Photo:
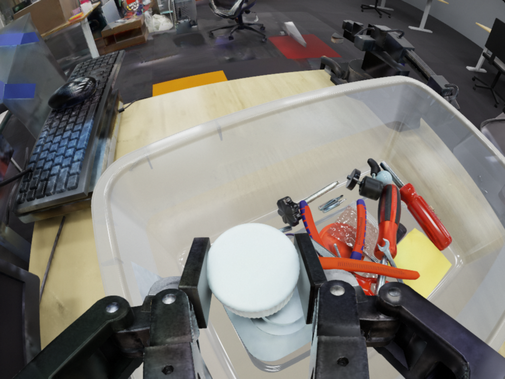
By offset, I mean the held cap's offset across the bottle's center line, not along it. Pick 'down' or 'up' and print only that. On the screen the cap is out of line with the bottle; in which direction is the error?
up
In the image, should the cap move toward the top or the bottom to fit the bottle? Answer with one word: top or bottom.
bottom
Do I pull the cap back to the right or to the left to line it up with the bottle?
right
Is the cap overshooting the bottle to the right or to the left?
left
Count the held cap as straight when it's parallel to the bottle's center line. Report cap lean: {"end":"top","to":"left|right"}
{"end":"top","to":"left"}
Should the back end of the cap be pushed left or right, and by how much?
Right, 4°
